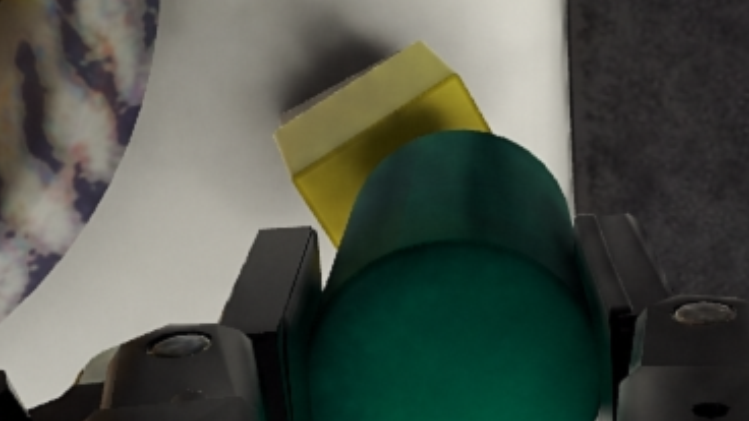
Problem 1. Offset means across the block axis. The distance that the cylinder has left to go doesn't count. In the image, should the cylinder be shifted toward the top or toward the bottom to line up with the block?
Toward the bottom

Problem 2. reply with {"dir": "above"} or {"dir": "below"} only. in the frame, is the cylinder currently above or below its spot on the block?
{"dir": "above"}

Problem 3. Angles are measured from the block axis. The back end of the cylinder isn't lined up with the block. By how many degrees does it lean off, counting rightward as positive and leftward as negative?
-14°
